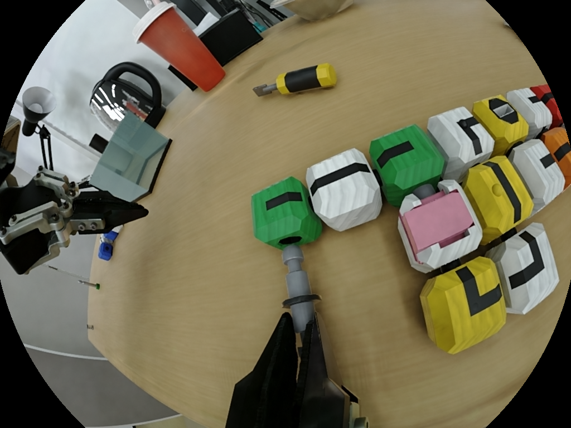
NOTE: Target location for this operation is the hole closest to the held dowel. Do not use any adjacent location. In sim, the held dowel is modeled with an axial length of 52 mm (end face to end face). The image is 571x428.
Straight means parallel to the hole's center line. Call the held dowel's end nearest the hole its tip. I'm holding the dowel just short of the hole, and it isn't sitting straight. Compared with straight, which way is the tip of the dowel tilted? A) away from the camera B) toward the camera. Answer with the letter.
A
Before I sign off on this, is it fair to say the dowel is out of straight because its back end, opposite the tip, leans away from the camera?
No
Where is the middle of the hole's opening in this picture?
(290, 241)
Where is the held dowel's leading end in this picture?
(291, 248)
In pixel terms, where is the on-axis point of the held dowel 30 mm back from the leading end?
(303, 310)
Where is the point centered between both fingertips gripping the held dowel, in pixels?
(304, 311)
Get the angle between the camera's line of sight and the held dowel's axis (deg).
65°
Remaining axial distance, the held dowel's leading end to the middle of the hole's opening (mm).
3.4 mm
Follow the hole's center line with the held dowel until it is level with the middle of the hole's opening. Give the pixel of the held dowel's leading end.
(290, 241)
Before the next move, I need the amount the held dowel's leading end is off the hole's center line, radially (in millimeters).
0.2 mm
